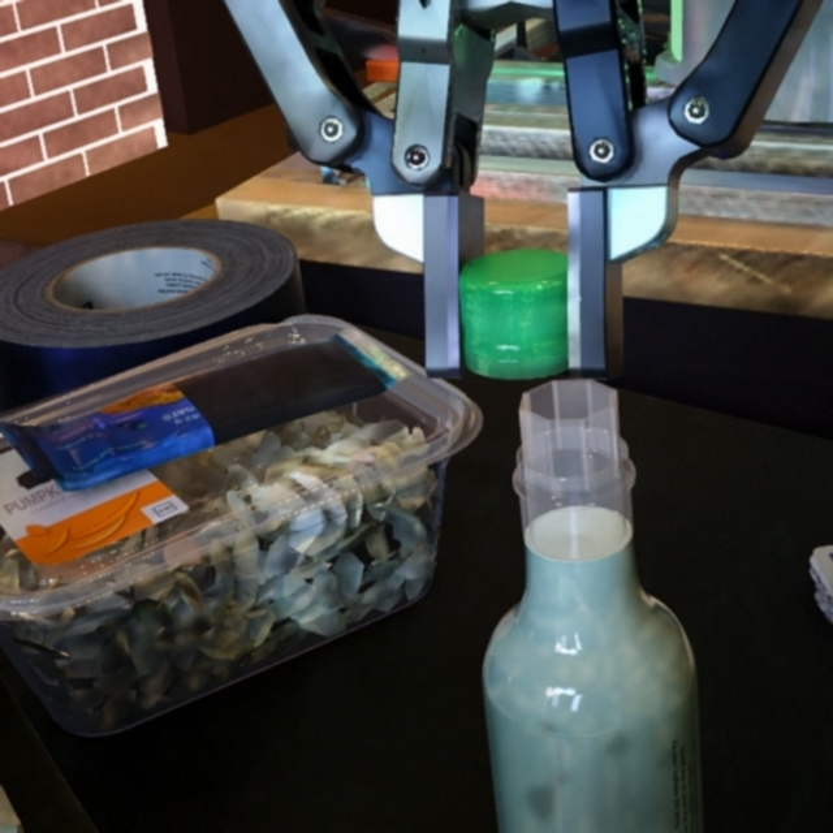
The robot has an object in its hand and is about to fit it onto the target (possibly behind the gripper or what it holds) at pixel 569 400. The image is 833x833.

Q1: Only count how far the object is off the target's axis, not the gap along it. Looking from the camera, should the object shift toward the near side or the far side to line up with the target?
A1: Near side
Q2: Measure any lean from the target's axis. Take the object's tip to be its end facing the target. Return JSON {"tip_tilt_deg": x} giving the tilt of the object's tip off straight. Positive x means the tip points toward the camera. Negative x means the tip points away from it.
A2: {"tip_tilt_deg": 4}
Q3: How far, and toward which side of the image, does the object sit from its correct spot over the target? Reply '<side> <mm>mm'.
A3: left 8.3mm
